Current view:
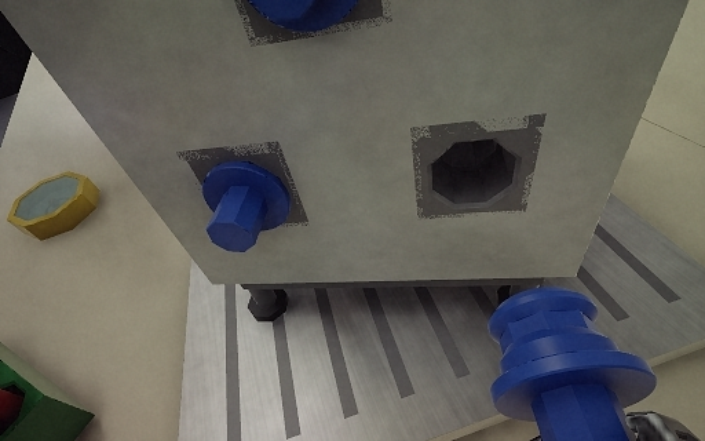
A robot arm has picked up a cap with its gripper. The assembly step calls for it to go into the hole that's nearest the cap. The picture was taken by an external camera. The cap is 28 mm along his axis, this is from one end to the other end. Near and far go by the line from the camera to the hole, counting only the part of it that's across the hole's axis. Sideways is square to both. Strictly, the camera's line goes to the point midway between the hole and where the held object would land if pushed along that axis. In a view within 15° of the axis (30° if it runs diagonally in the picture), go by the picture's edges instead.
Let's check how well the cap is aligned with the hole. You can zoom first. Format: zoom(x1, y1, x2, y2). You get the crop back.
zoom(250, 21, 670, 441)
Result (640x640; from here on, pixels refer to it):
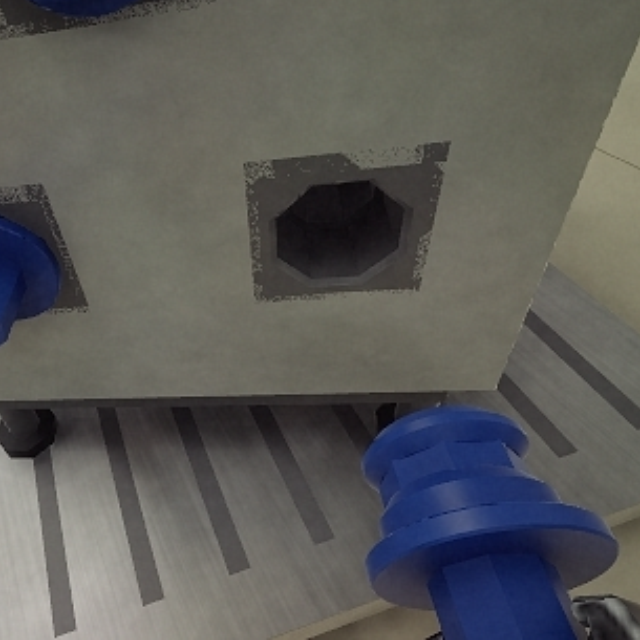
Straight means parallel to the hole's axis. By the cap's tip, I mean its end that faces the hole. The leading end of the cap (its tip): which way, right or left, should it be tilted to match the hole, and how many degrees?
Right, 5.7°
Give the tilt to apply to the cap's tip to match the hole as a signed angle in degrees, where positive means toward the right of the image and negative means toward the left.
+5.7°
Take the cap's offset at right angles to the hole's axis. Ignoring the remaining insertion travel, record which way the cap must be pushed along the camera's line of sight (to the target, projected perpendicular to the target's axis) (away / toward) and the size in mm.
Toward, 7.4 mm
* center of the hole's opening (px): (337, 237)
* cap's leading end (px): (434, 439)
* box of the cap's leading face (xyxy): [361, 398, 512, 474]
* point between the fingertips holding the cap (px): (507, 619)
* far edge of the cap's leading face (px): (440, 472)
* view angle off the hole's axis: 40.1°
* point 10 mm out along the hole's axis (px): (346, 281)
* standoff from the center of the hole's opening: 32.2 mm
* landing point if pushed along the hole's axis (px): (385, 262)
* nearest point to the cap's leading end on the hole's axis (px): (372, 413)
